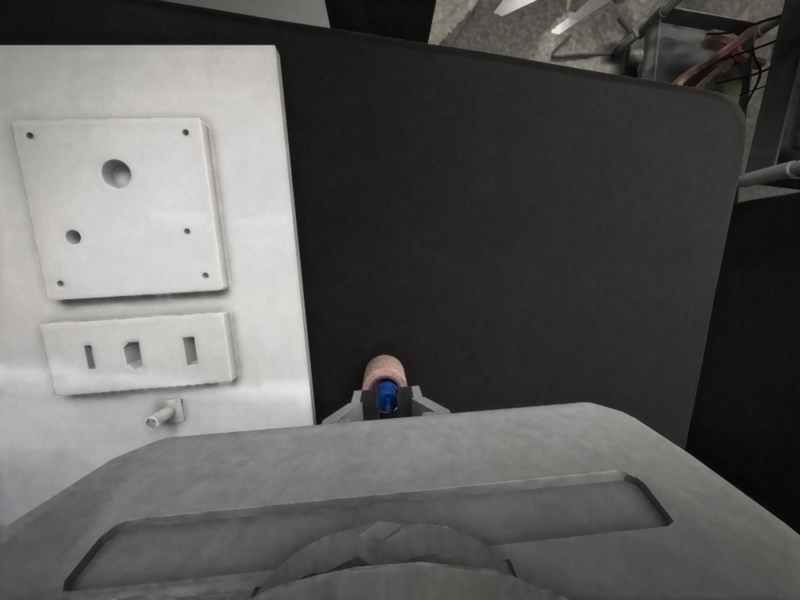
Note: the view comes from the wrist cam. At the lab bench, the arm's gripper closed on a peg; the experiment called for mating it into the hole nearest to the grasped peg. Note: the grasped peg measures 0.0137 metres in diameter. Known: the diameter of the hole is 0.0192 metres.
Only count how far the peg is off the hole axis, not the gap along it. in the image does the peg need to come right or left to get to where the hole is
left
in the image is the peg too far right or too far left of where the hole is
too far right
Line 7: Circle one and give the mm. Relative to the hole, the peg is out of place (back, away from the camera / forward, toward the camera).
Forward, toward the camera, 2.0 mm
